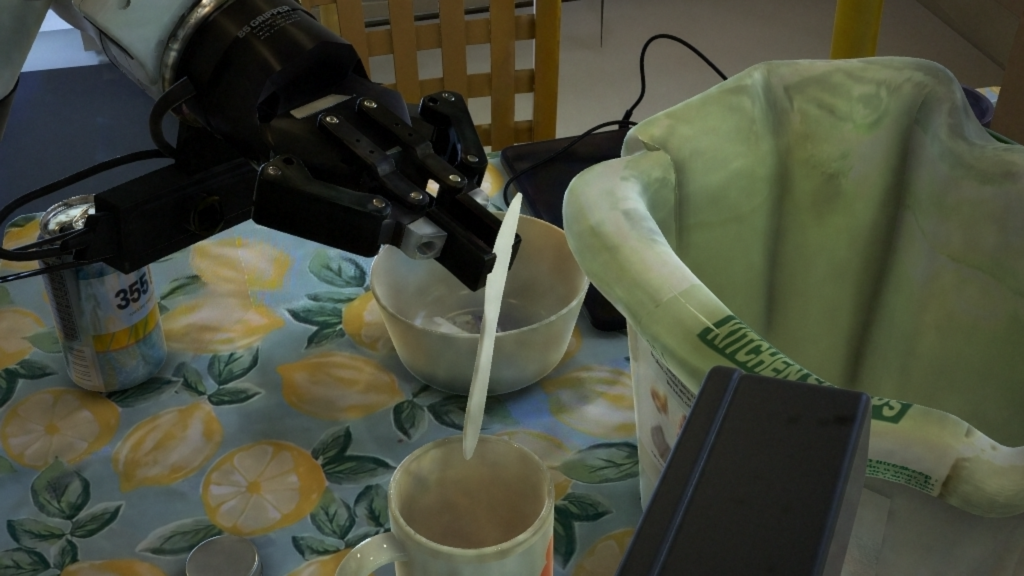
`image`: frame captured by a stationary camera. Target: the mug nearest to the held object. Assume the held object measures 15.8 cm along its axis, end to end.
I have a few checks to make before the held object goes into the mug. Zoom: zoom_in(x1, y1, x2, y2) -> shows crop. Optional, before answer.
zoom_in(290, 276, 590, 576)
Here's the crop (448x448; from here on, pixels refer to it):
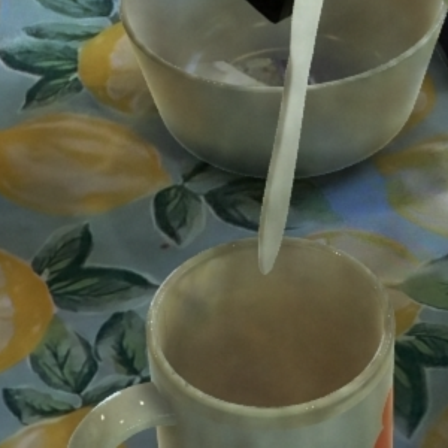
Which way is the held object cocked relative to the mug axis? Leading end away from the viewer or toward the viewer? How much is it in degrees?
away, 1.2 degrees
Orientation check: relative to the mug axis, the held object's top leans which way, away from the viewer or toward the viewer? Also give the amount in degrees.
toward, 1.2 degrees
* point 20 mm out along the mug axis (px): (268, 277)
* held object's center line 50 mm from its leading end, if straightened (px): (260, 159)
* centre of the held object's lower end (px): (265, 273)
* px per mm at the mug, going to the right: 3.0
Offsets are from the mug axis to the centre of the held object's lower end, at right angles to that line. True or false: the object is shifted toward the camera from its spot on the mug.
False
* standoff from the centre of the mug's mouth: 10 mm
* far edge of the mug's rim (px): (267, 243)
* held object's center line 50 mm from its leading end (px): (284, 161)
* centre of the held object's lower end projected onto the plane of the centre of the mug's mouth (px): (266, 294)
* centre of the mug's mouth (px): (270, 321)
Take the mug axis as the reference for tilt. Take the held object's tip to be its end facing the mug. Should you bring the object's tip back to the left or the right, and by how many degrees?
The right, 8.8°
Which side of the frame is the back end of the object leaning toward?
Right
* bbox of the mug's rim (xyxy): [157, 243, 383, 406]
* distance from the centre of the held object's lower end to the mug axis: 13 mm
